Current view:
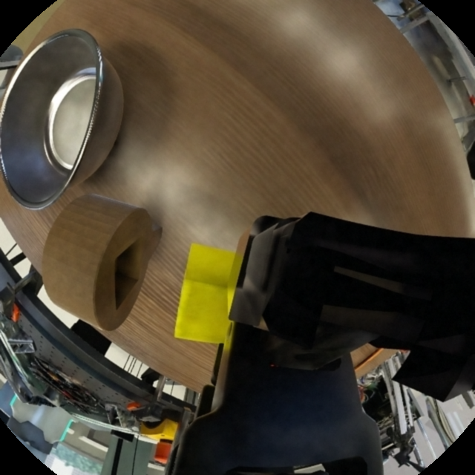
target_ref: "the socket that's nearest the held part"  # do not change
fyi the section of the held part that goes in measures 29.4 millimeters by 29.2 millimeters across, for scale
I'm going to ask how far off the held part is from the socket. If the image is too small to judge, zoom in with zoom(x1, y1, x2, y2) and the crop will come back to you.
zoom(30, 130, 270, 370)
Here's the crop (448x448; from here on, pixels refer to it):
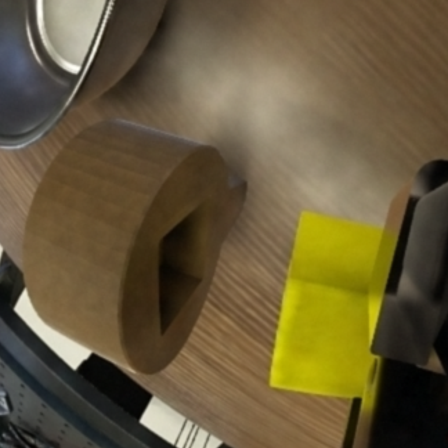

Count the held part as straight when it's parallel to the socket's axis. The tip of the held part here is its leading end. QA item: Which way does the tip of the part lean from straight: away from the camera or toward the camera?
The tip leans 5° toward the camera.

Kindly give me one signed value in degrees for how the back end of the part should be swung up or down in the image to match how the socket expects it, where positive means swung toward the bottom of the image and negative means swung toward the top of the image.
+5°

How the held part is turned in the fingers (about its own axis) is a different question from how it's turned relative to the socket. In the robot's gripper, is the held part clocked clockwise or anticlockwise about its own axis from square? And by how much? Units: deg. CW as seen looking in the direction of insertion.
clockwise, 1°

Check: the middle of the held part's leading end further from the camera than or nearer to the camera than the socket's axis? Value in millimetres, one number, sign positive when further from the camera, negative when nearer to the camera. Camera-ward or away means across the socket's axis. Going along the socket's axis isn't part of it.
-18.4

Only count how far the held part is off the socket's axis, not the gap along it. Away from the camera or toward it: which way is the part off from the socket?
toward
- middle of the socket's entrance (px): x=184, y=263
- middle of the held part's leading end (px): x=283, y=295
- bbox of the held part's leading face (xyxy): [267, 208, 301, 387]
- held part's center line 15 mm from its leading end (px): x=349, y=308
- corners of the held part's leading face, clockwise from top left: x=301, y=208, x=267, y=387, x=281, y=304, x=286, y=280
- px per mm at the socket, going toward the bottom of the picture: 3.6
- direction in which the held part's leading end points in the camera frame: [-0.95, -0.23, -0.21]
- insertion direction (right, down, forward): [-0.96, -0.28, -0.10]
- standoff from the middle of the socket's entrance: 30.8 mm
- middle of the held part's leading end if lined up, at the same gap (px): x=289, y=298
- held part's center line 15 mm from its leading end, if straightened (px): x=349, y=313
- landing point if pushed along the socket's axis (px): x=159, y=253
